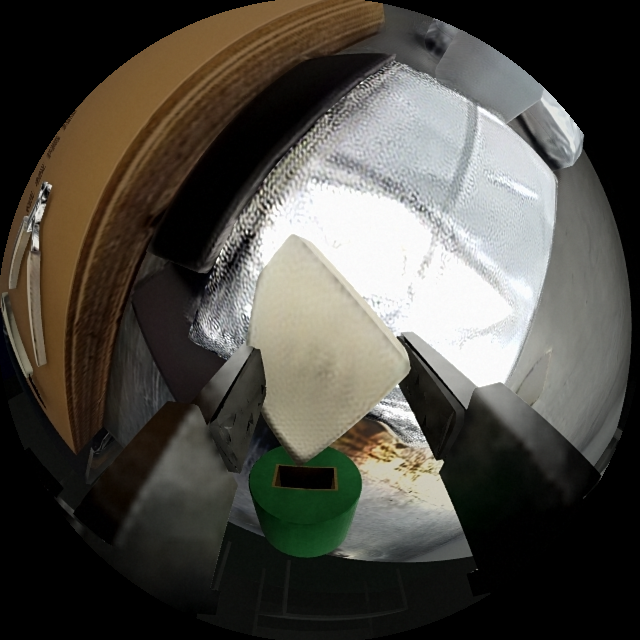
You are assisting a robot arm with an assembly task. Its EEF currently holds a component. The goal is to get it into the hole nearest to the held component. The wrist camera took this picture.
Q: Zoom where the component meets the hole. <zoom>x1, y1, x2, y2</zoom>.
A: <zoom>170, 140, 550, 520</zoom>
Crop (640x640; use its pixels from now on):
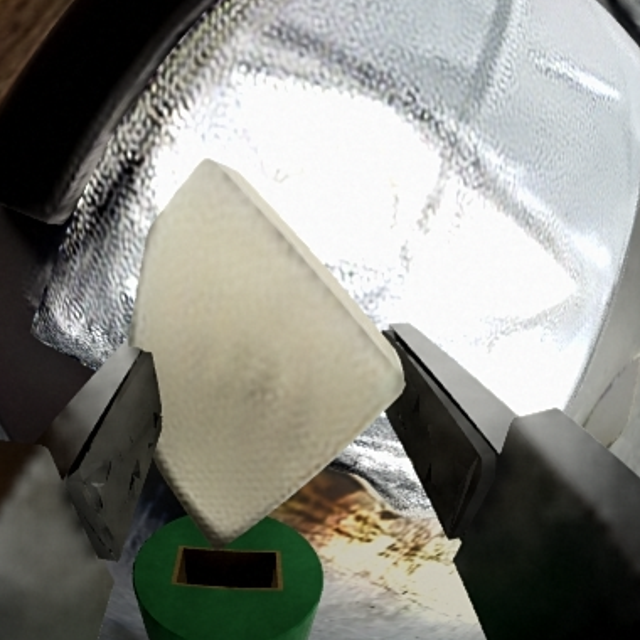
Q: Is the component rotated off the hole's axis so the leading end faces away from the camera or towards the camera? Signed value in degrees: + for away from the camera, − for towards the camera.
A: 0
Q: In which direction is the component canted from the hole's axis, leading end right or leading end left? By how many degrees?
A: 0 deg
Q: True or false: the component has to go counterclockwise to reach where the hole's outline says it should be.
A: True.
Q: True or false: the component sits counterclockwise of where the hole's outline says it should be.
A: False.
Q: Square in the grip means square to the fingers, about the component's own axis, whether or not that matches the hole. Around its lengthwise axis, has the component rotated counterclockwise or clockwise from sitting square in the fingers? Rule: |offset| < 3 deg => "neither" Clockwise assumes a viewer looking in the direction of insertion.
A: Clockwise
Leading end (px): [226, 534]
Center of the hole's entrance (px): [228, 568]
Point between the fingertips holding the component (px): [272, 370]
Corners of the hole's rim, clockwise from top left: [183, 547], [275, 552], [278, 588], [176, 582]
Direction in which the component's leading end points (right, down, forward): [-0.04, 0.98, 0.18]
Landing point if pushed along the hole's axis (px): [226, 568]
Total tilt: 0 deg
